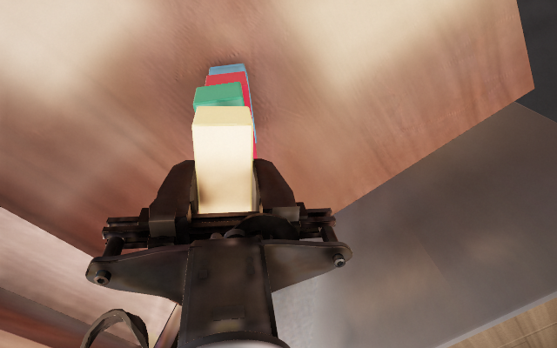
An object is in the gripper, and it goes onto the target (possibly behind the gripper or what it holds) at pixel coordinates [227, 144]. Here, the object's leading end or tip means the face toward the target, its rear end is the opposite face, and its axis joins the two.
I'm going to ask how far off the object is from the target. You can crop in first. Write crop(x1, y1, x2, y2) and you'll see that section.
crop(100, 30, 300, 230)
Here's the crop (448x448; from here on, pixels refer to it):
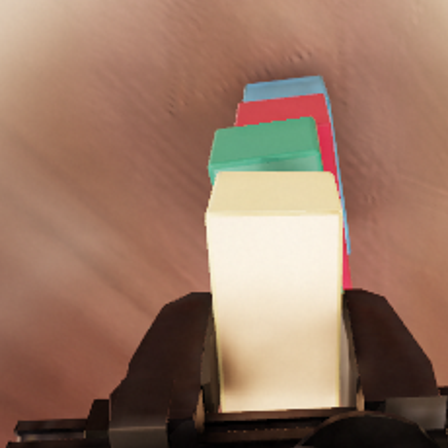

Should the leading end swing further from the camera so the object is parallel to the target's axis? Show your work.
Leading end at (278, 283)
20 mm back along its center line: (280, 319)
If it were straight, that would be at (279, 326)
The difference has a component of 6.6 px nearer to the camera
At about 3.43 px/mm, that's 6.6 / 3.43 = 1.9 mm
Its rear end leans asin(1.9 / 20) = 5° that way, so its leading end points further from the camera
Answer: No

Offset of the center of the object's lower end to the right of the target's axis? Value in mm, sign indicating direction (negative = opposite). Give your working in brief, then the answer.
Leading end at (278, 283), target at (284, 257)
Gap along the axis ≈ 15.3 mm
Pushed straight on, it lands at (278, 255)
Its miss has a component of 6.2 px to the left
Scale that way ≈ 3.58 px/mm
Offset = 6.2 / 3.58 = 1.7 mm
Answer: -1.7

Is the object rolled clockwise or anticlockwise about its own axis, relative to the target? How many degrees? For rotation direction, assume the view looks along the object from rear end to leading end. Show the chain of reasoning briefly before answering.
Across its leading end, its midline runs from (223, 284) to (332, 282)
Matched to the target, that would run from (225, 292) to (331, 274)
So it's rolled about 9° clockwise
Answer: 9° clockwise
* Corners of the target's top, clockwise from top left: (205, 165), (321, 149), (350, 333), (253, 349)
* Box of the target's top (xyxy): [205, 149, 350, 349]
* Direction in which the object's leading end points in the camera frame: [-0.16, -0.48, 0.86]
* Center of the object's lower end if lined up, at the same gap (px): (285, 285)
